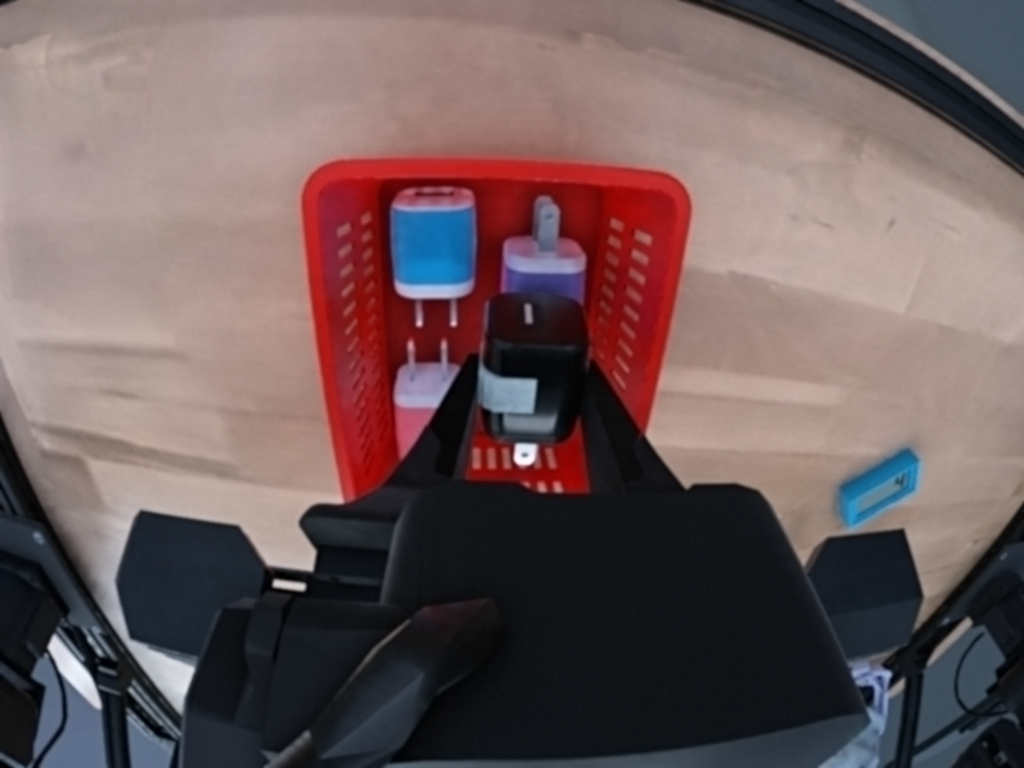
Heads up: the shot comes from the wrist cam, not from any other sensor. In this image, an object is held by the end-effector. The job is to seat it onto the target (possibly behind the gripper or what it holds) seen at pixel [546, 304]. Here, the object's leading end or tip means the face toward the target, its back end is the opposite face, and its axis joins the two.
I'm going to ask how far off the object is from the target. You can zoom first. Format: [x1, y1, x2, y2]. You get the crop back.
[420, 250, 660, 490]
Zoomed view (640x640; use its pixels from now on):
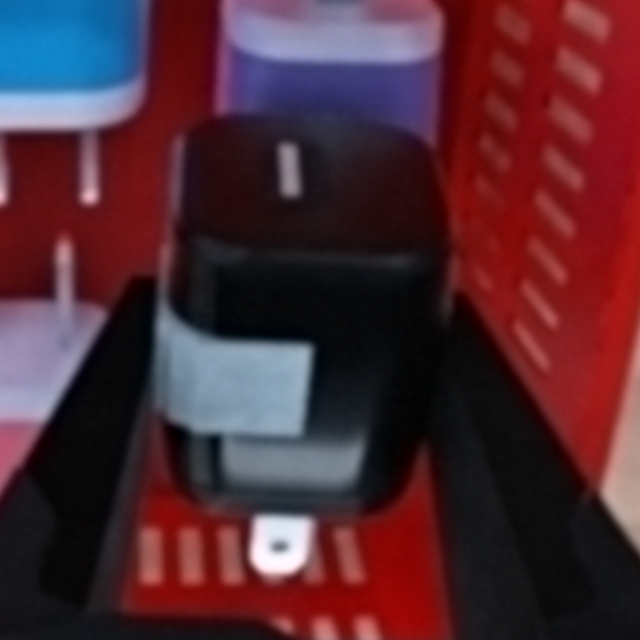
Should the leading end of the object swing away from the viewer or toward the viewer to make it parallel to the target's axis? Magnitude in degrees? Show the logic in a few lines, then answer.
Leading end at [293, 239]
30 mm back along its center line: [303, 388]
If it were straight, that would be at [322, 368]
The difference has a component of 15.6 px away from the viewer
At about 7.68 px/mm, that's 15.6 / 7.68 = 2.0 mm
Its back end leans asin(2.0 / 30) = 4° that way, so its leading end points toward the viewer
Final answer: 4 deg away
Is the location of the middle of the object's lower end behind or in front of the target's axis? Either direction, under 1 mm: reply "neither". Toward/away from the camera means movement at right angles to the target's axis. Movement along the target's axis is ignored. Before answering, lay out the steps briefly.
Leading end at [293, 239], target at [337, 145]
Gap along the axis ≈ 6.5 mm
Pushed straight on, it lands at [288, 216]
Its miss has a component of 56.0 px away from the viewer
Scale that way ≈ 6.98 px/mm
Offset = 56.0 / 6.98 = 8.0 mm
Final answer: Behind
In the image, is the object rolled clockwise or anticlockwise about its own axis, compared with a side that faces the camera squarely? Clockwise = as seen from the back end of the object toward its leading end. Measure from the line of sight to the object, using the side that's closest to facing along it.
Clockwise
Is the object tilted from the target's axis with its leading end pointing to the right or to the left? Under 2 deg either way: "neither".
Right
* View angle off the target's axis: 25 deg
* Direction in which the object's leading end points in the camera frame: [-0.01, -0.61, 0.79]
